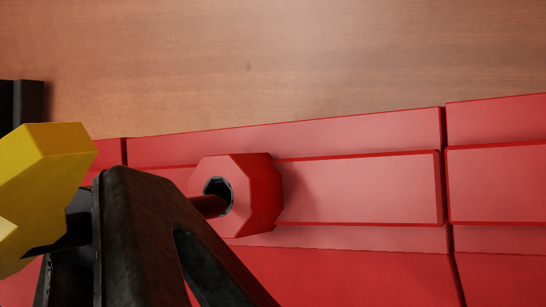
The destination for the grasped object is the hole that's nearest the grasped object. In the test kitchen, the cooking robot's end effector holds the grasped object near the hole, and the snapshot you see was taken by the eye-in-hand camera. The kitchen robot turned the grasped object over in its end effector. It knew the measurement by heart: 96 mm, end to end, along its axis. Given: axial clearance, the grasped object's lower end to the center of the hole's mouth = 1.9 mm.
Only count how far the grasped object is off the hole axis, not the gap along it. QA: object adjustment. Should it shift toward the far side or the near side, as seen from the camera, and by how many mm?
Far side, 3.3 mm
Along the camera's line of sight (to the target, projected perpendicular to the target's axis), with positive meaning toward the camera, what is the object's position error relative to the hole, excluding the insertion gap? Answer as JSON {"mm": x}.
{"mm": 3.3}
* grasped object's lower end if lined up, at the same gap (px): (212, 197)
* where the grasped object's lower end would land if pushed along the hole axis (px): (228, 203)
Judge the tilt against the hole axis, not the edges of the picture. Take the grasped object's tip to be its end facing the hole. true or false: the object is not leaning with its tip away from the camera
false
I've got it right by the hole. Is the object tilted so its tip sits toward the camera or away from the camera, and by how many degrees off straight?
Tip away from the camera, 14.1°
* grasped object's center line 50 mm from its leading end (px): (99, 225)
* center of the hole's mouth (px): (217, 196)
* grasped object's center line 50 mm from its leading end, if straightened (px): (52, 227)
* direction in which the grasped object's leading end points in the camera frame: [0.38, 0.00, 0.92]
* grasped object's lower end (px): (223, 204)
